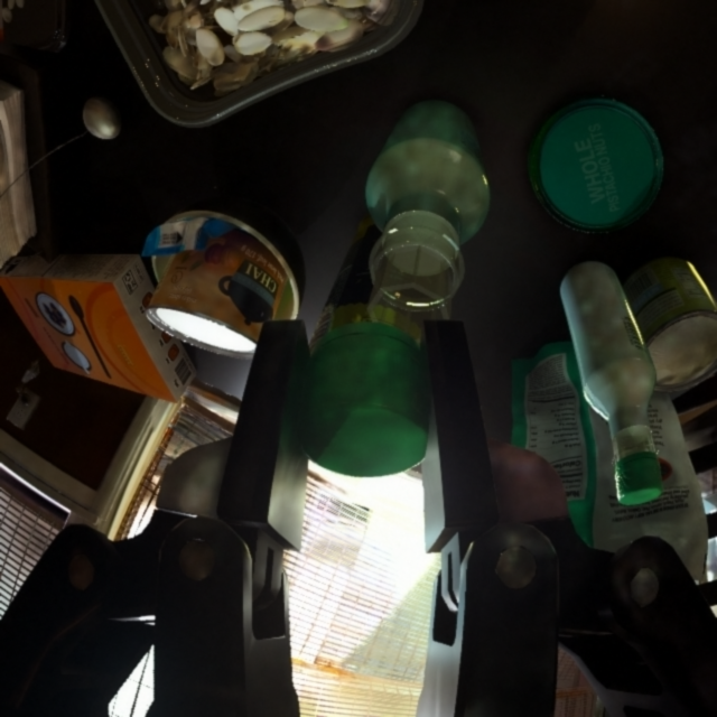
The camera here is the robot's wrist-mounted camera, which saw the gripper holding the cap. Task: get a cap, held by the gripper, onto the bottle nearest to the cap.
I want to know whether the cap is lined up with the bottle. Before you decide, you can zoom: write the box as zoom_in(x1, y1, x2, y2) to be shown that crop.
zoom_in(200, 150, 520, 470)
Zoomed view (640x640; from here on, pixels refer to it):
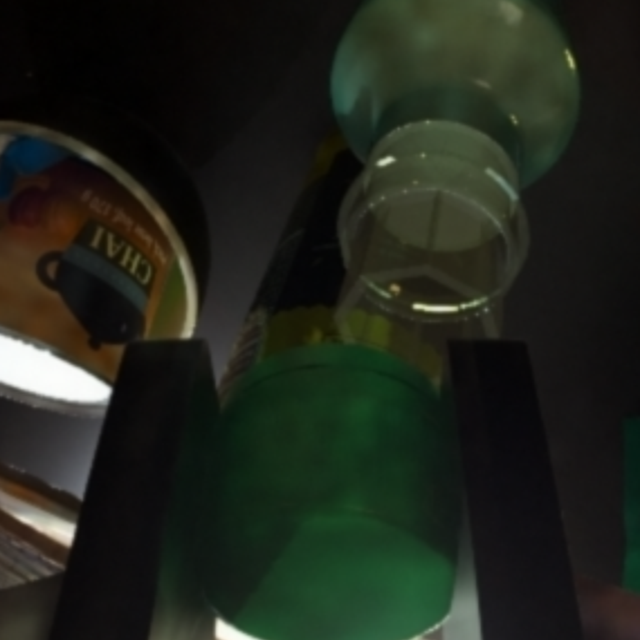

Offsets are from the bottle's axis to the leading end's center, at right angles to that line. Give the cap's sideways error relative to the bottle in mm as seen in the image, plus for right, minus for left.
-6.5 mm

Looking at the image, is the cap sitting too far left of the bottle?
Yes

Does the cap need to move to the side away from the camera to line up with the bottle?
No

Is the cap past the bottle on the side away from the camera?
Yes

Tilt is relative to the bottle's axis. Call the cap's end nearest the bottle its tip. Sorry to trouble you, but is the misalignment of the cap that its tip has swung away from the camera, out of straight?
Yes

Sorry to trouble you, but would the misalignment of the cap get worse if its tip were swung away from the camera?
Yes

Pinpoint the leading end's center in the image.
(334, 435)

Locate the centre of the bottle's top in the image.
(416, 331)

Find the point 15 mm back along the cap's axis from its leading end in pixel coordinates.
(330, 550)

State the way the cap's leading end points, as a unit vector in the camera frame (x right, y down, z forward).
[0.05, -0.68, 0.73]

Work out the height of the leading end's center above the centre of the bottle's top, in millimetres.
17.3 mm

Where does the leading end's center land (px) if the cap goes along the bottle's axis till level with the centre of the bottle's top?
(362, 324)

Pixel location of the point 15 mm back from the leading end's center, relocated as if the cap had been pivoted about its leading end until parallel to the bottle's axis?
(302, 559)
